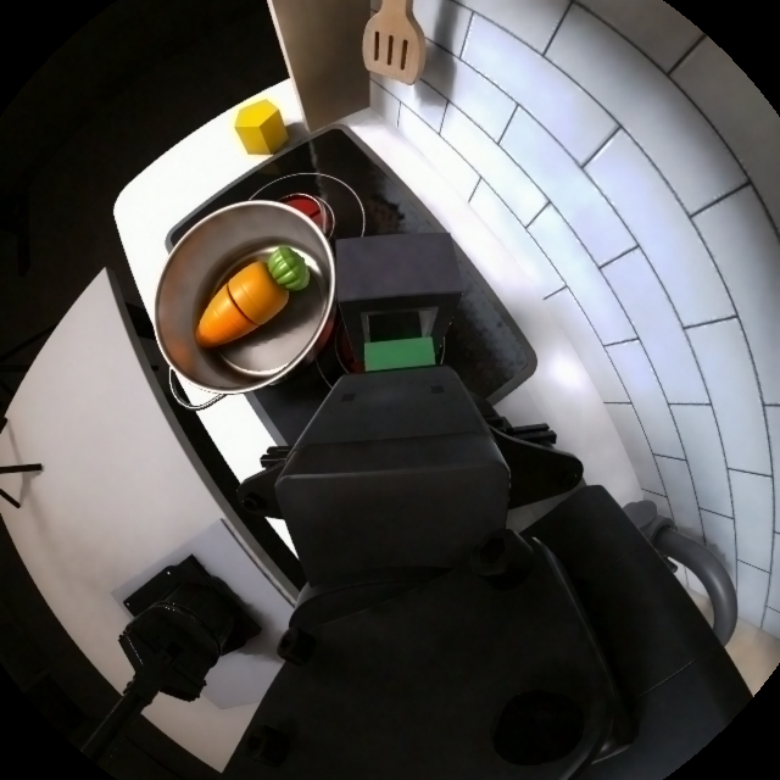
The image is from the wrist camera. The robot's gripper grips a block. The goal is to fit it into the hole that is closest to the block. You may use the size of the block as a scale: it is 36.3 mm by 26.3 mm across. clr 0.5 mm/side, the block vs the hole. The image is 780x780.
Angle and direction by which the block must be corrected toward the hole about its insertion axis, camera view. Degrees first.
5° clockwise
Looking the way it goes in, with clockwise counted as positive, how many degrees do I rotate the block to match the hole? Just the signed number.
+5
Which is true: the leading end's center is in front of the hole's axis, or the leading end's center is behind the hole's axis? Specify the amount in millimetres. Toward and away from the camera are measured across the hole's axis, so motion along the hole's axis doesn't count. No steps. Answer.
4.5 mm in front
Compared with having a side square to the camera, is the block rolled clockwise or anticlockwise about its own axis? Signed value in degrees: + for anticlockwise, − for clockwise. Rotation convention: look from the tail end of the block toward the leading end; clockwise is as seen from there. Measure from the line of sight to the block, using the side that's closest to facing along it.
1
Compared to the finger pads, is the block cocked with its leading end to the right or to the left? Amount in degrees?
Unclear from this view: probably between 28° left and 12° right. A closer look or another angle would help.
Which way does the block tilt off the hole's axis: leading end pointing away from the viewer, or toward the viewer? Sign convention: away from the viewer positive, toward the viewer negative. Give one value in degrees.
9
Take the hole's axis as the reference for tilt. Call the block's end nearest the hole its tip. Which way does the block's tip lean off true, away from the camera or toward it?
Away
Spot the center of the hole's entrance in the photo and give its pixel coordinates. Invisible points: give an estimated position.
(398, 331)
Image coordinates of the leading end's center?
(401, 361)
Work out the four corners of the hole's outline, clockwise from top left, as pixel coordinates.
(366, 315), (432, 310), (423, 343), (370, 348)
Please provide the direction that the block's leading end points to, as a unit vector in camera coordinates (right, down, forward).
[-0.06, -0.92, 0.38]
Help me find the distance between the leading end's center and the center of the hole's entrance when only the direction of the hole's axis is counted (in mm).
16.2
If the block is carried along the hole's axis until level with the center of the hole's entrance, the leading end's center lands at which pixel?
(397, 327)
